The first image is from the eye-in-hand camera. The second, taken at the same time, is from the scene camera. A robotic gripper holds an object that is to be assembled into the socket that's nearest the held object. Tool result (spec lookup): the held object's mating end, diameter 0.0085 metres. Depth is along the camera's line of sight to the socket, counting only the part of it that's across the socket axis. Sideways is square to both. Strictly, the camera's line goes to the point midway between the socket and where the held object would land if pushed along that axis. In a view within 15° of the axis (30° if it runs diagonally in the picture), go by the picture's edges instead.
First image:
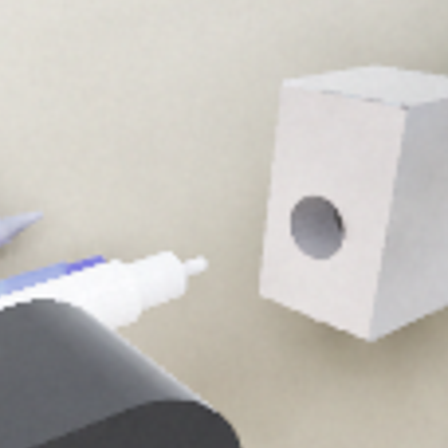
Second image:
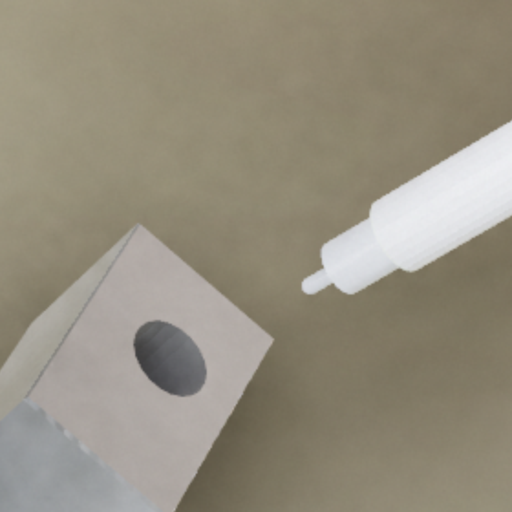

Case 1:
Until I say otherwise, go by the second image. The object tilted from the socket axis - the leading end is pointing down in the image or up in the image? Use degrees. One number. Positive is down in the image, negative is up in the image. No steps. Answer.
-10
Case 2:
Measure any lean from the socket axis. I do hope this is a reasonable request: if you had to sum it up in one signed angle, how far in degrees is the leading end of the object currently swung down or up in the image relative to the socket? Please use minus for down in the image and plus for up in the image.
+10°
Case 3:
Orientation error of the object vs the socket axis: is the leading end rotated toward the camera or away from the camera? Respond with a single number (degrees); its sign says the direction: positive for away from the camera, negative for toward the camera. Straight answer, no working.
-10
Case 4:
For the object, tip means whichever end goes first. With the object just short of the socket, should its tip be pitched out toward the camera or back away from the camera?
Back away from the camera
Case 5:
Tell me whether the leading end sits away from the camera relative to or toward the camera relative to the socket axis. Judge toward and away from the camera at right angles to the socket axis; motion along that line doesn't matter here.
away
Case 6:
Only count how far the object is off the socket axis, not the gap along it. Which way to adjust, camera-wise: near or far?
Near.
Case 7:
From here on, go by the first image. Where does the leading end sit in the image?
(205, 263)
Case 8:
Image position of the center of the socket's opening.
(316, 227)
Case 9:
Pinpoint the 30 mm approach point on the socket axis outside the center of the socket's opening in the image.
(212, 261)
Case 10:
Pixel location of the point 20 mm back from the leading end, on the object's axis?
(114, 294)
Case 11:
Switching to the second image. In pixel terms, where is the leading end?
(303, 289)
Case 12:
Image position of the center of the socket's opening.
(170, 358)
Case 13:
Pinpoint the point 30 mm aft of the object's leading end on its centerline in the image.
(459, 198)
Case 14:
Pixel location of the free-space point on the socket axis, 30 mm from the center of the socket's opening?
(283, 257)
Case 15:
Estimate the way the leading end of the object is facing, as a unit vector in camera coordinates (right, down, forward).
[-0.74, 0.45, 0.51]
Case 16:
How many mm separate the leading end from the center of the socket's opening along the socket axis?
24.8 mm
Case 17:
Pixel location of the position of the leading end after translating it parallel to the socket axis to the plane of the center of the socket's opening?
(210, 371)
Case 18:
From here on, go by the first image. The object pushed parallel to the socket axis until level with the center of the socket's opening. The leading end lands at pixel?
(288, 235)
